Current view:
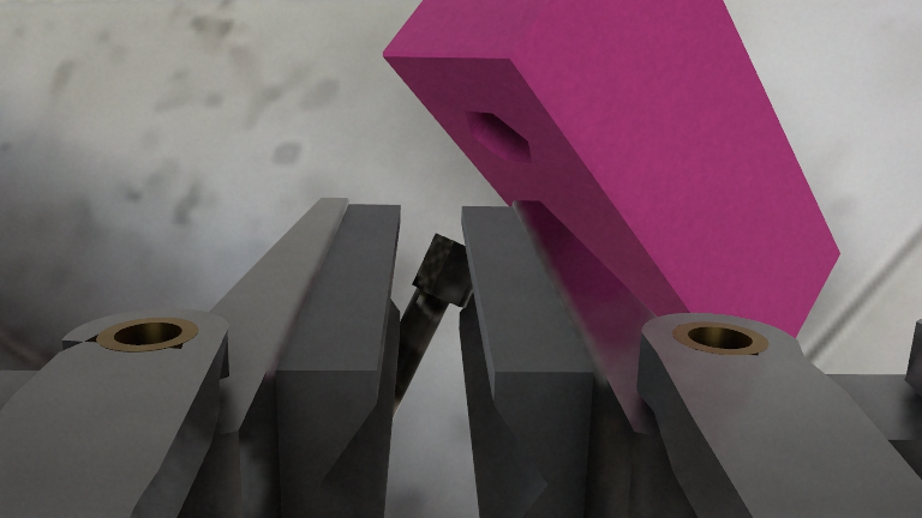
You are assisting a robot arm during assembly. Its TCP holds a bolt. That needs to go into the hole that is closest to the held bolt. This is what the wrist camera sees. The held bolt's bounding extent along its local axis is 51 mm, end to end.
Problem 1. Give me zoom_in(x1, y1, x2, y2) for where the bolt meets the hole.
zoom_in(230, 40, 630, 440)
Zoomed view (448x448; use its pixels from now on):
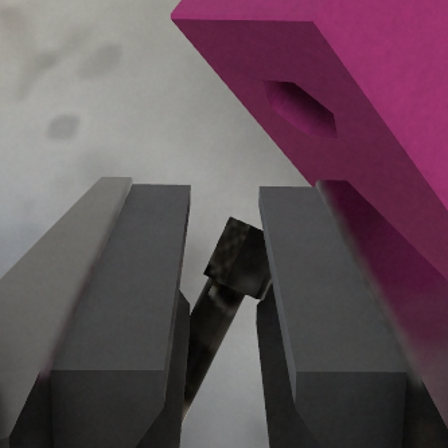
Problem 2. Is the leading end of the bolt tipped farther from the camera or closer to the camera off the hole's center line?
closer
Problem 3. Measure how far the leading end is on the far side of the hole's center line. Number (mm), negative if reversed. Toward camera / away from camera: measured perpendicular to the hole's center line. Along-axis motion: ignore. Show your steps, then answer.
Leading end at (260, 229), hole at (300, 109)
Gap along the axis ≈ 16.3 mm
Pushed straight in, it lands at (324, 135)
Its miss has a component of 7.6 px farther from the camera
Scale that way ≈ 2.92 px/mm
Offset = 7.6 / 2.92 = 2.6 mm
So: 2.6
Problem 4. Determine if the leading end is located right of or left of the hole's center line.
right
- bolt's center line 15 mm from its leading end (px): (212, 331)
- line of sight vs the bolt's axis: 88 deg
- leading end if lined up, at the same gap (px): (234, 204)
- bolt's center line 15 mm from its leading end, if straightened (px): (197, 322)
